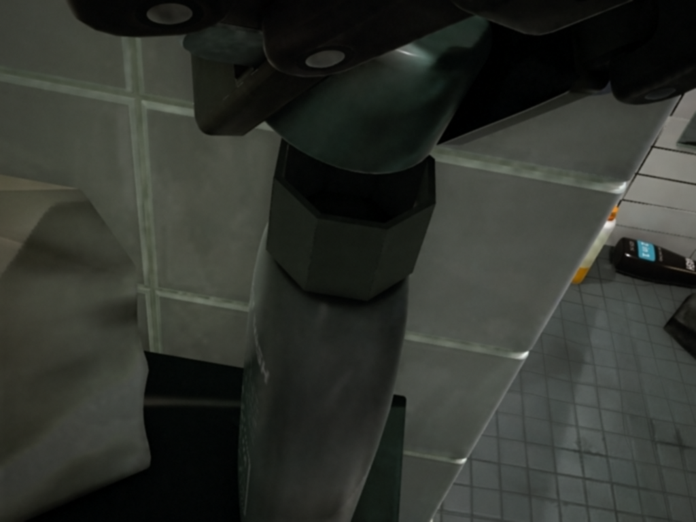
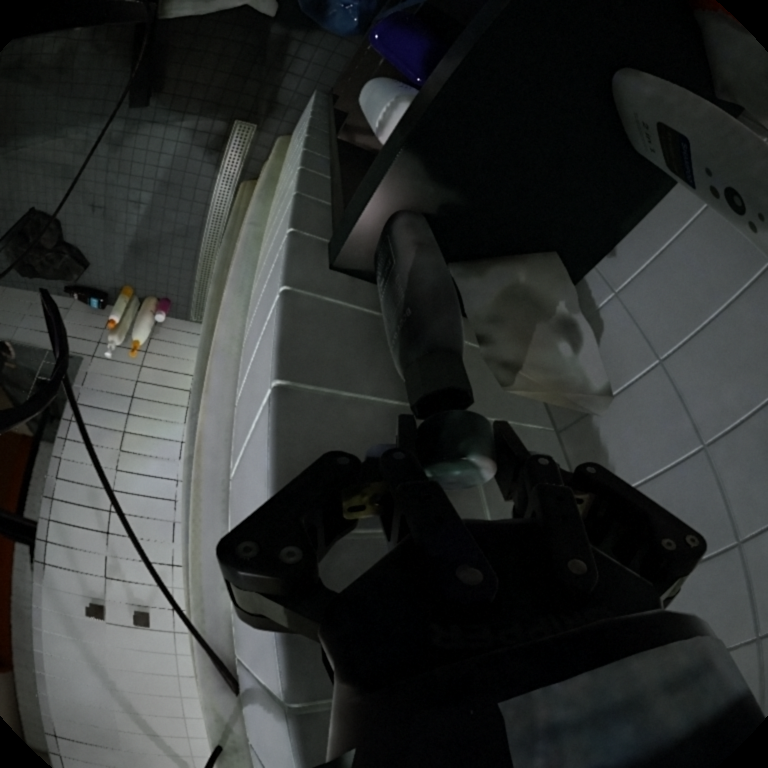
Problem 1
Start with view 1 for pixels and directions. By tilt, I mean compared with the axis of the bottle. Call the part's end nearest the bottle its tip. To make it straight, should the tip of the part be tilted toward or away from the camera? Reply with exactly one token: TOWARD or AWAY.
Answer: AWAY

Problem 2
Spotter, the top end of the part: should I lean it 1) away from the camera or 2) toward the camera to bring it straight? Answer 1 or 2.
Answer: 2

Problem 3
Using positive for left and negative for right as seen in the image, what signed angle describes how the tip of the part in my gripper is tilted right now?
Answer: 12°

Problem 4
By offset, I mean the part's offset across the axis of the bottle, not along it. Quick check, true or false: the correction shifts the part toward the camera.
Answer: True

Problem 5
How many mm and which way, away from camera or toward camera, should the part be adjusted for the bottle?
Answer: 2.5 mm toward the camera.

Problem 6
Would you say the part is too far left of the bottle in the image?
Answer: Yes

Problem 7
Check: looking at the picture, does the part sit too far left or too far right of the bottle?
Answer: Too far left
